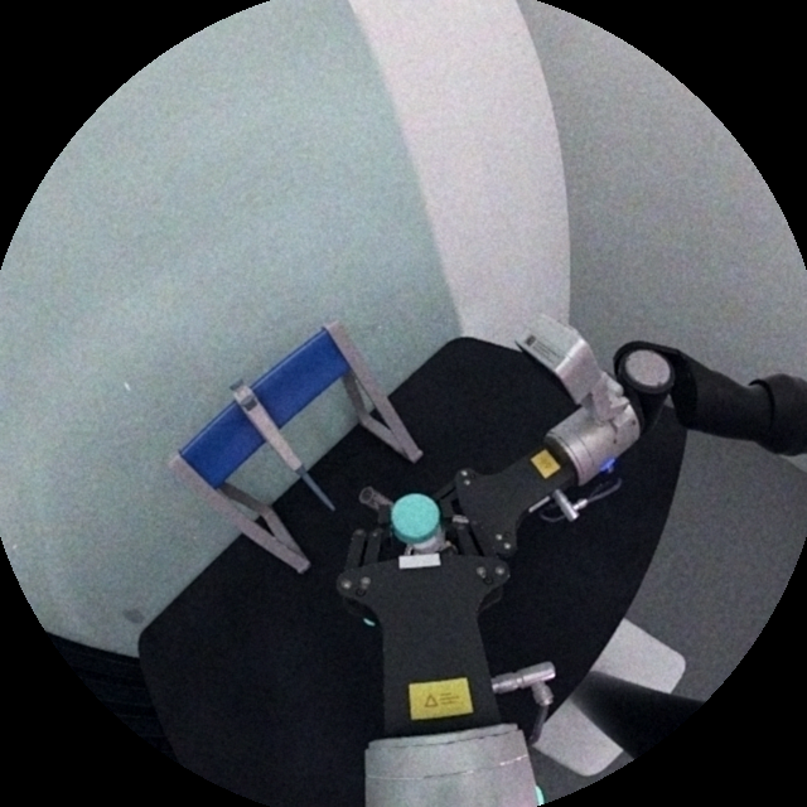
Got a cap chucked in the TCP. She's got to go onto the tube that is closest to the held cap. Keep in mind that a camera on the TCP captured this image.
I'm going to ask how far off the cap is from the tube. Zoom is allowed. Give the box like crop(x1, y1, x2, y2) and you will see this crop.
crop(340, 460, 470, 590)
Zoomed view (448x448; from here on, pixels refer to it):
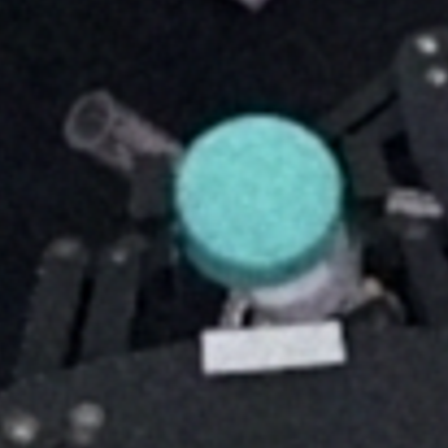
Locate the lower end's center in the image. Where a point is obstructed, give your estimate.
(257,212)
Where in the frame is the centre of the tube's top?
(279,251)
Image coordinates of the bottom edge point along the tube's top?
(281,308)
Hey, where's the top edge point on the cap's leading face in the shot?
(256,139)
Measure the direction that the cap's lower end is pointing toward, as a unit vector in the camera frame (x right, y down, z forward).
[0.03, 0.69, 0.73]
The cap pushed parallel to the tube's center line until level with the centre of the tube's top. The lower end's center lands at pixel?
(290,257)
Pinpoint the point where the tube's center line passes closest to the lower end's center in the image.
(245,206)
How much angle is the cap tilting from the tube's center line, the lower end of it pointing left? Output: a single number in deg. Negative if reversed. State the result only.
14.5
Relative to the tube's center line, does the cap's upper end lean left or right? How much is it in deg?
Right, 14.5 degrees
